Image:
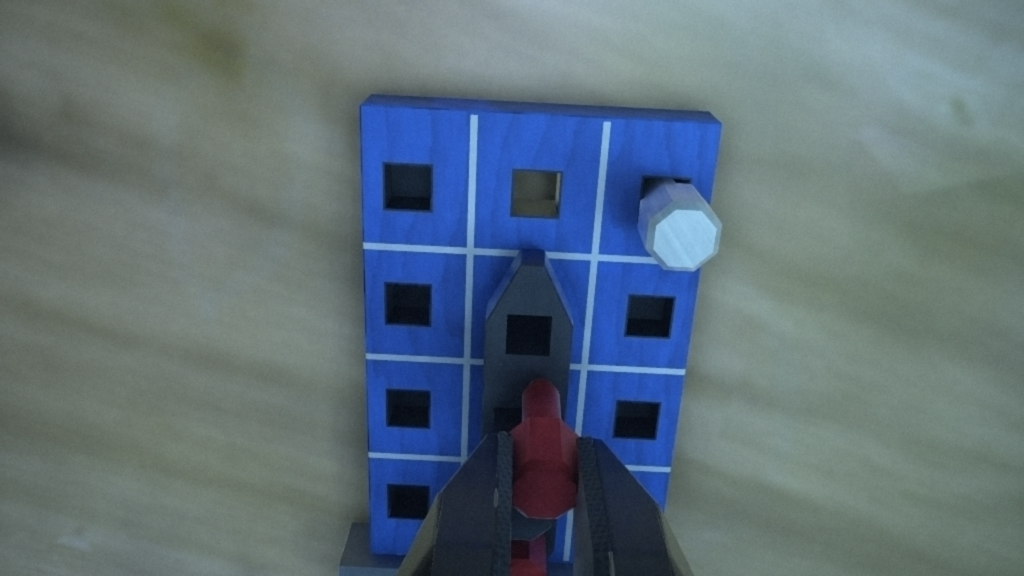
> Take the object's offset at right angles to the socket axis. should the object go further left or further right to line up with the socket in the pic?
further left

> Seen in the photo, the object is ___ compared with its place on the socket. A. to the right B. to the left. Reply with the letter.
A

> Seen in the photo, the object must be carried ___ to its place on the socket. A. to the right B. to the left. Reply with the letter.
B

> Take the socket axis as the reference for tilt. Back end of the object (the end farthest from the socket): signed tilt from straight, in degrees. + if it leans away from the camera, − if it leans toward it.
4°

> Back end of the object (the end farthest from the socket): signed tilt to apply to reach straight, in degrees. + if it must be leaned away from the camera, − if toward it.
-4°

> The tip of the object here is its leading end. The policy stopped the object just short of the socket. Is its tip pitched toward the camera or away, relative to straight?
Its tip is pitched toward the camera.

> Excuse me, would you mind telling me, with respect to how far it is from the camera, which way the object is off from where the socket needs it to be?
Too far from the camera

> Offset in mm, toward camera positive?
-9.3 mm

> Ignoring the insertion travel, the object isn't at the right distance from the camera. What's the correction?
Bring it closer to the camera.
